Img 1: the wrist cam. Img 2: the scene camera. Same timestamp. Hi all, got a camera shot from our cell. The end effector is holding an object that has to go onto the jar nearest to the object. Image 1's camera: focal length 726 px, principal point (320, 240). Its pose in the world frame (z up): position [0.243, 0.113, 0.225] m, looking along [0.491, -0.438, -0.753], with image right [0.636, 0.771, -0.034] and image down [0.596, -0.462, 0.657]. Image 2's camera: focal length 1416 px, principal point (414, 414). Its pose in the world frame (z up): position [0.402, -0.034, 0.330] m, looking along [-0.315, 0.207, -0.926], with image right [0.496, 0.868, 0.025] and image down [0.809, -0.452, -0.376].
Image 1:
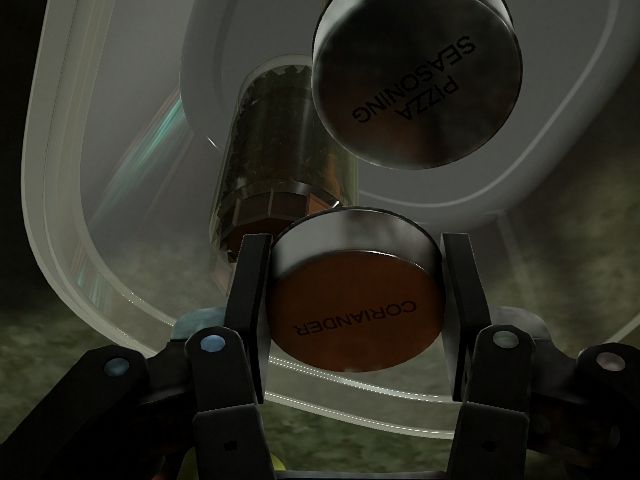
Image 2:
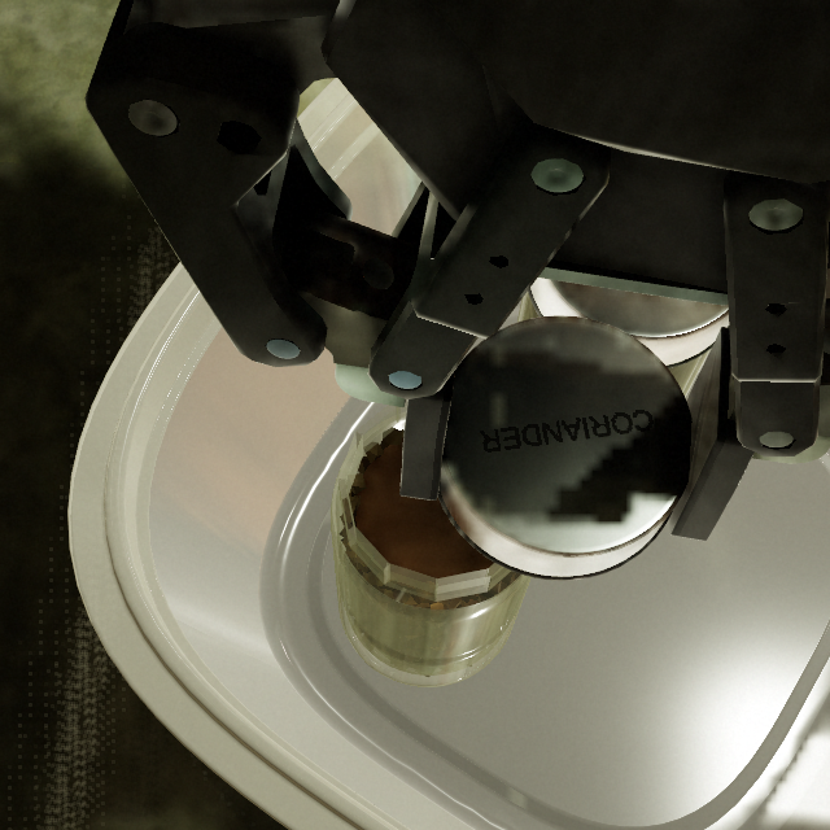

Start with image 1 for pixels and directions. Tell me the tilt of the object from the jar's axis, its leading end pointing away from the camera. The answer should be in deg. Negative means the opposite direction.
-1
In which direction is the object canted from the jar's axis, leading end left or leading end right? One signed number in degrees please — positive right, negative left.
-1
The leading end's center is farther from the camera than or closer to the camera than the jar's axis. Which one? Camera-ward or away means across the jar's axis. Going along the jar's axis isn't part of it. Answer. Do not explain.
Closer
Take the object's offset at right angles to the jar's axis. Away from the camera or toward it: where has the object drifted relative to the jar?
Toward it
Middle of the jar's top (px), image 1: (279, 269)
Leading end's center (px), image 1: (353, 273)
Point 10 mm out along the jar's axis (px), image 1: (276, 297)
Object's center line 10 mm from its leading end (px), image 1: (353, 303)
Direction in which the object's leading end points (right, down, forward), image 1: [0.02, -0.67, 0.74]
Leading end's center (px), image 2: (555, 459)
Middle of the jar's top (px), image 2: (442, 484)
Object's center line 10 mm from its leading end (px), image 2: (562, 439)
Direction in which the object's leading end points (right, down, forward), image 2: [-0.03, 0.36, 0.93]
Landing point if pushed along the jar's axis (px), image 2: (551, 472)
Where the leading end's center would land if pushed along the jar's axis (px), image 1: (353, 254)
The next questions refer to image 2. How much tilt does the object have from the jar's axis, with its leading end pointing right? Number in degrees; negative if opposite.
-1
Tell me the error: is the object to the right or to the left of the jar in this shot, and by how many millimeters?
To the right, 18.6 millimeters
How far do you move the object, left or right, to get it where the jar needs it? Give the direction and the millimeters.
18.6 mm left
